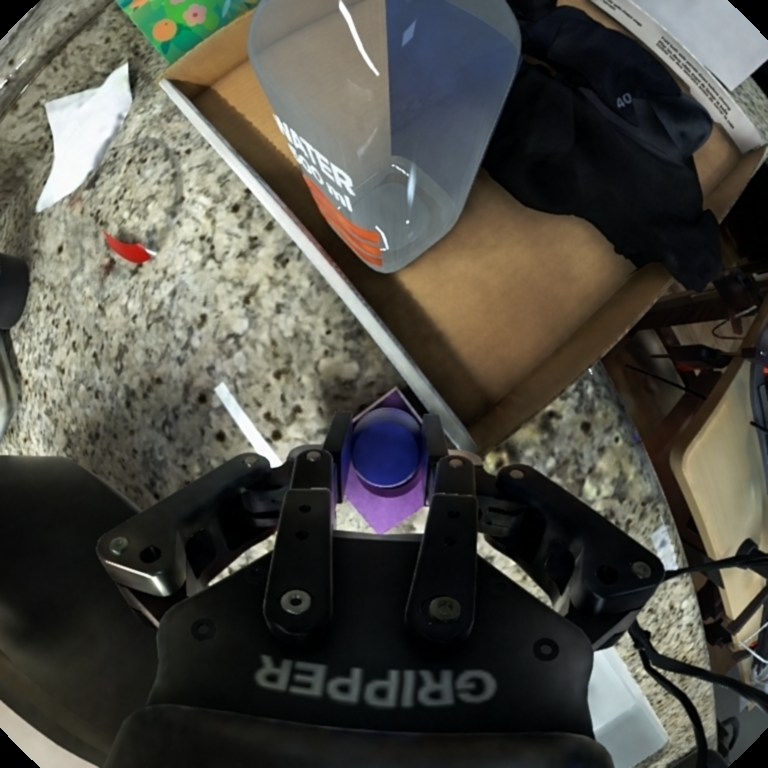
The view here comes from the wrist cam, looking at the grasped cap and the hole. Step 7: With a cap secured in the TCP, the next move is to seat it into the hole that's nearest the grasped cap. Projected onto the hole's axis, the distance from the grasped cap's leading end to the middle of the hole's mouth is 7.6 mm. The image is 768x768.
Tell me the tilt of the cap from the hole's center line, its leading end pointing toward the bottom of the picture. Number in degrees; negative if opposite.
-0.6
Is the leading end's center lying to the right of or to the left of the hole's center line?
left
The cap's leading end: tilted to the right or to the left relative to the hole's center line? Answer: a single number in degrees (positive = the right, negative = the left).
0.1
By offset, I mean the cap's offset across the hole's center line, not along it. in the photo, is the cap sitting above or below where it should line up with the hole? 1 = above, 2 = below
1
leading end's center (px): (387, 442)
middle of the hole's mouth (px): (389, 465)
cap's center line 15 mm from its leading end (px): (385, 451)
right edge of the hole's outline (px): (424, 465)
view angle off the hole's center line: 15.8°
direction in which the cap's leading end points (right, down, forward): [0.04, -0.06, 1.00]
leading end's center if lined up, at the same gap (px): (389, 470)
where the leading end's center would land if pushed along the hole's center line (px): (387, 439)
